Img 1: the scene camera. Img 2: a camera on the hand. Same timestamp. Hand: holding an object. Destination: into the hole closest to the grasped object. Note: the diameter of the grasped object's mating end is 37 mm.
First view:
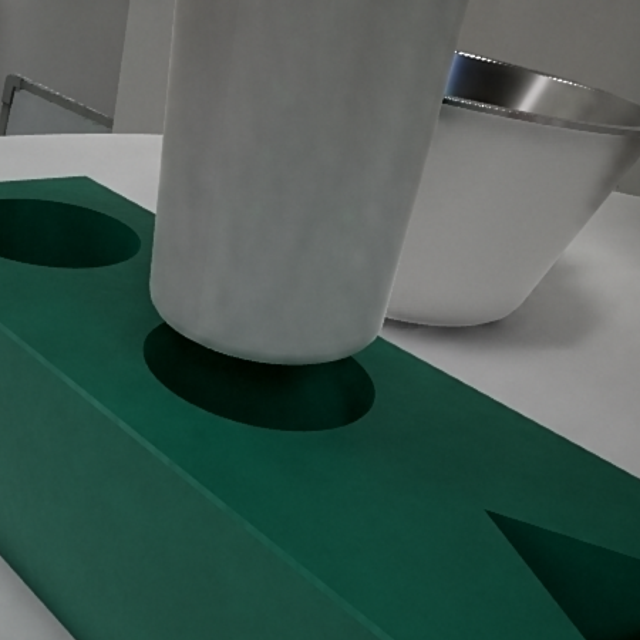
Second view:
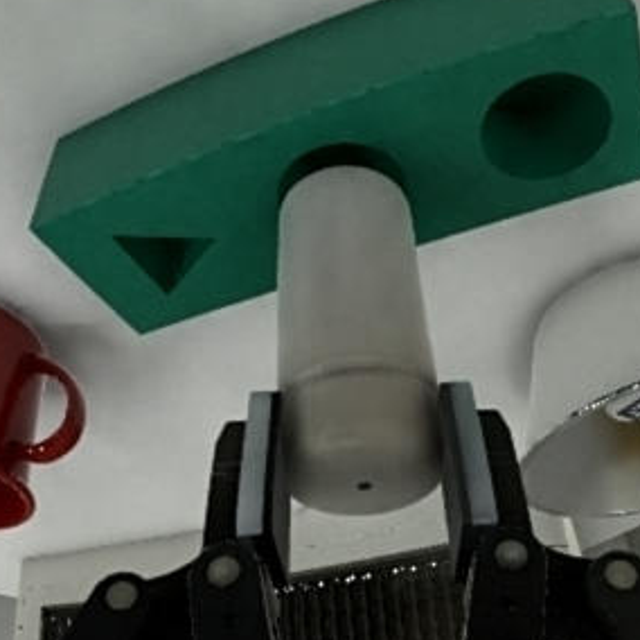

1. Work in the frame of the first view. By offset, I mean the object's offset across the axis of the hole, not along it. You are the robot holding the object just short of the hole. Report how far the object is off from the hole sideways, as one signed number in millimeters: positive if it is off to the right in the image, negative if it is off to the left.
-1 mm
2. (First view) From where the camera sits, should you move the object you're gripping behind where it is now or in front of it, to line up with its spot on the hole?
Behind
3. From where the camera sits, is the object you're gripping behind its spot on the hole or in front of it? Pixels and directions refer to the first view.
In front
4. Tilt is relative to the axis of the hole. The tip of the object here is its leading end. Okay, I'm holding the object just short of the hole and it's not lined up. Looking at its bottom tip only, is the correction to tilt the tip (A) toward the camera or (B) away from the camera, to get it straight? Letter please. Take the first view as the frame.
A
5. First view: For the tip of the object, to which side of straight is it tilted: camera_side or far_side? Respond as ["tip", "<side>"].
["tip", "far_side"]
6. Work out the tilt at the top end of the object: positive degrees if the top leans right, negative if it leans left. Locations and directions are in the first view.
-3°
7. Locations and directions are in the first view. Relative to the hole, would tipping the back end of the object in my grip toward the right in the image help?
Yes
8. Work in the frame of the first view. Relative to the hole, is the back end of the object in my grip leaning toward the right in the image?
No
